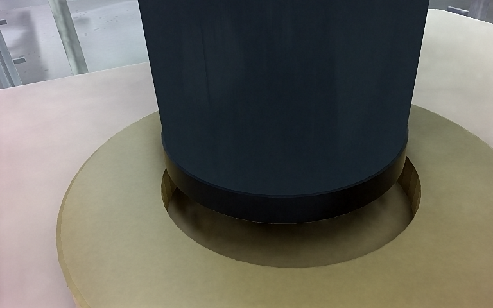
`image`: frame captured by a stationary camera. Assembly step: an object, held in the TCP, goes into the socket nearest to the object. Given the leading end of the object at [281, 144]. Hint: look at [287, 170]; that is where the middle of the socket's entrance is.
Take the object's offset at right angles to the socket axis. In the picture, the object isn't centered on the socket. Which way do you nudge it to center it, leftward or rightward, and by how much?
Rightward, 1.8 mm
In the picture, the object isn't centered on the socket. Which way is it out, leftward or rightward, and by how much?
Leftward, 1.8 mm
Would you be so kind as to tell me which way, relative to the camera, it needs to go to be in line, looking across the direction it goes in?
Toward the camera
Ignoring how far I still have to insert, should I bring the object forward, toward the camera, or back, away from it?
I should bring it forward.
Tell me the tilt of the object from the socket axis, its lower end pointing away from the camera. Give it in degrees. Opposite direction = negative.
+1.4
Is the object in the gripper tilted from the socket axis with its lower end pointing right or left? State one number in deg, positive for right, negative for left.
+0.4
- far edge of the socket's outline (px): [286, 112]
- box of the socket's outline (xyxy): [161, 112, 421, 267]
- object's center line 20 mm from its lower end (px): [281, 92]
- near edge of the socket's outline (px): [287, 268]
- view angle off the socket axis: 54.5 deg
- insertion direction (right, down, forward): [0.05, 0.84, 0.55]
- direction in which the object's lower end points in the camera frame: [0.06, 0.82, 0.57]
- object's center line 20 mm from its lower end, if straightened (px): [281, 91]
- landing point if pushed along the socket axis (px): [281, 154]
